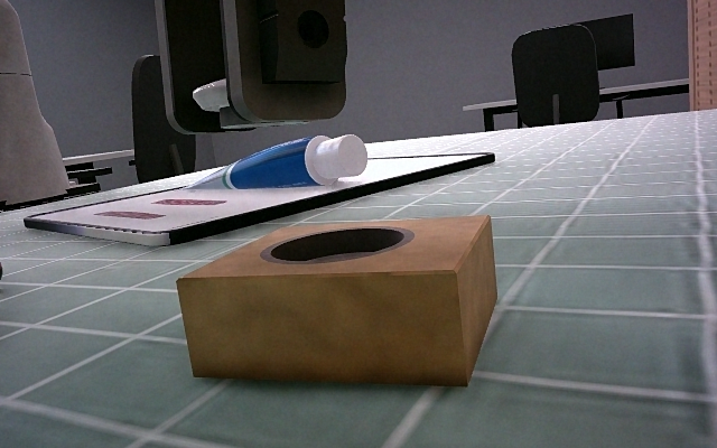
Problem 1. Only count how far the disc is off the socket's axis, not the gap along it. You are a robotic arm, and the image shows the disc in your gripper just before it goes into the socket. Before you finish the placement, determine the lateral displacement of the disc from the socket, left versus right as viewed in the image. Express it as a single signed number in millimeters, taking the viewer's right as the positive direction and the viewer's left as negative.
-12.5 mm
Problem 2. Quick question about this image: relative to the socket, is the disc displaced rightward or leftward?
It's displaced leftward.
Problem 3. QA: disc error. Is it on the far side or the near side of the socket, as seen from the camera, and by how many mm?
Near side, 7.8 mm
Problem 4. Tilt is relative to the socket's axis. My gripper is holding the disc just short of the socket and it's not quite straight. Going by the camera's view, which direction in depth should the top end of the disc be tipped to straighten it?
Toward the camera
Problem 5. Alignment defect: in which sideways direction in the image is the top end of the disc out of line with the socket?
Right
